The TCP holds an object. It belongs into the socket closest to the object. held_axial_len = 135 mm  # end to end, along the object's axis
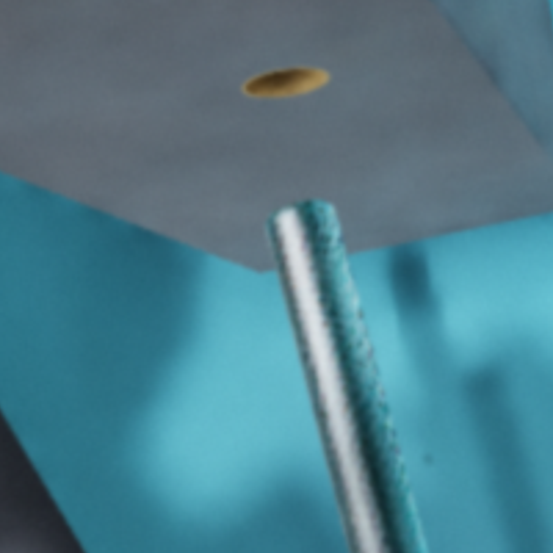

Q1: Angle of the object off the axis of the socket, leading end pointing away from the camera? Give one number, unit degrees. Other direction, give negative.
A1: 1

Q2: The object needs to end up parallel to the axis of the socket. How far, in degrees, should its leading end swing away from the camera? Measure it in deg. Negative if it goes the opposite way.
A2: -1

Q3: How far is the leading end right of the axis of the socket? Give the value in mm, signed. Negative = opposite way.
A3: -0.5

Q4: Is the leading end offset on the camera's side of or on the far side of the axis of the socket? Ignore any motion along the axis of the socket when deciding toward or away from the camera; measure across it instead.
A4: camera's side

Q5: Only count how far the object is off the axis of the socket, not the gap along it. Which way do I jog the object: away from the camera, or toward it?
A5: away
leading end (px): [297, 209]
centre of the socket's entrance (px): [285, 83]
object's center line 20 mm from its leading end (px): [367, 475]
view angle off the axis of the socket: 71°
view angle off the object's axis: 75°
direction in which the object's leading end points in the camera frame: [-0.26, -0.94, 0.21]
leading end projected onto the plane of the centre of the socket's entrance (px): [277, 69]
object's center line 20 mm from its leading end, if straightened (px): [337, 482]
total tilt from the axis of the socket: 6°
